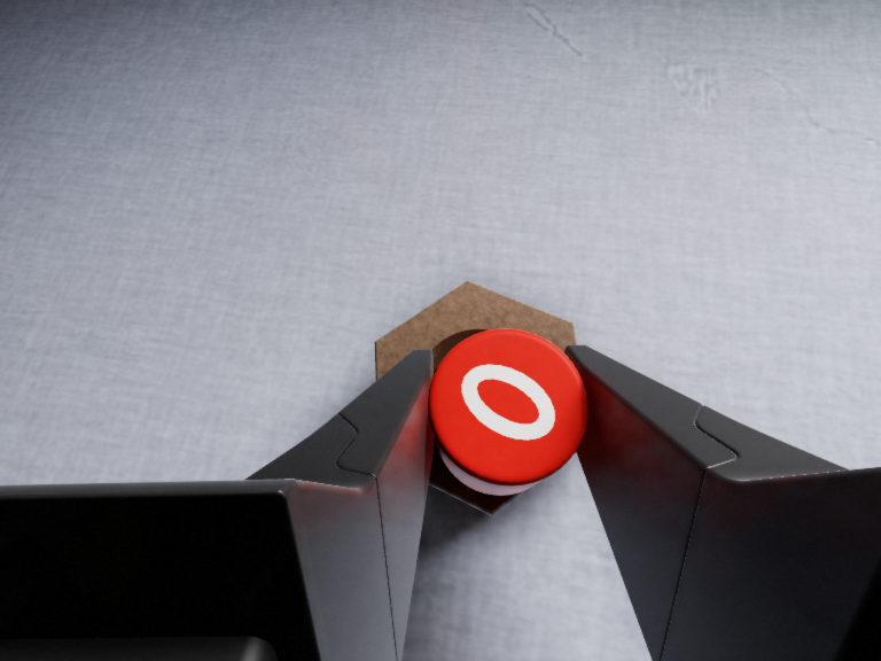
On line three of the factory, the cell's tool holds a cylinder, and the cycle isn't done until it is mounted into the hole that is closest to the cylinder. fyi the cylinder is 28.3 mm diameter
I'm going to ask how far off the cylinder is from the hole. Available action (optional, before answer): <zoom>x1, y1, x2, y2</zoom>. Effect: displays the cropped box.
<zoom>270, 261, 670, 661</zoom>
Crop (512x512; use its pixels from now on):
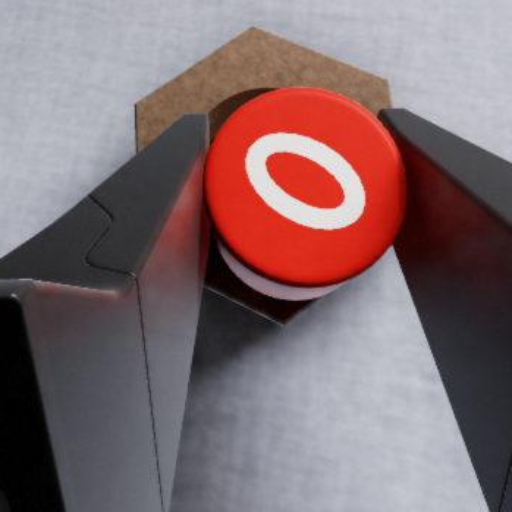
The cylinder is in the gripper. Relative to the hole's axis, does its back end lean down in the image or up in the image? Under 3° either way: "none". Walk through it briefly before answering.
Bottom at (291, 217)
20 mm back along its center line: (299, 194)
If it were straight, that would be at (295, 196)
The difference has a component of 2.4 px up in the image
At about 6.62 px/mm, that's 2.4 / 6.62 = 0.4 mm
Its back end leans asin(0.4 / 20) = 1° that way, so its bottom points down in the image
Final answer: none
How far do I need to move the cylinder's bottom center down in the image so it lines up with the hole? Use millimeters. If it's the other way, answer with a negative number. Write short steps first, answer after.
Bottom at (291, 217), hole at (267, 162)
Gap along the axis ≈ 0.9 mm
Pushed straight in, it lands at (291, 218)
Its miss has a component of 56.0 px down in the image
Scale that way ≈ 5.43 px/mm
Offset = 56.0 / 5.43 = 10.3 mm
Final answer: -10.3
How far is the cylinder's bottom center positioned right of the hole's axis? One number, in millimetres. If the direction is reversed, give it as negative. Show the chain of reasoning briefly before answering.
Bottom at (291, 217), hole at (267, 162)
Gap along the axis ≈ 0.9 mm
Pushed straight in, it lands at (291, 218)
Its miss has a component of 22.7 px right
Scale that way ≈ 5.49 px/mm
Offset = 22.7 / 5.49 = 4.1 mm
Final answer: +4.1
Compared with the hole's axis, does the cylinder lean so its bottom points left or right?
left
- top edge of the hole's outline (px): (265, 87)
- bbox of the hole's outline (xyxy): [187, 87, 348, 244]
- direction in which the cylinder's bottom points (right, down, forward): [0.04, 0.36, 0.93]
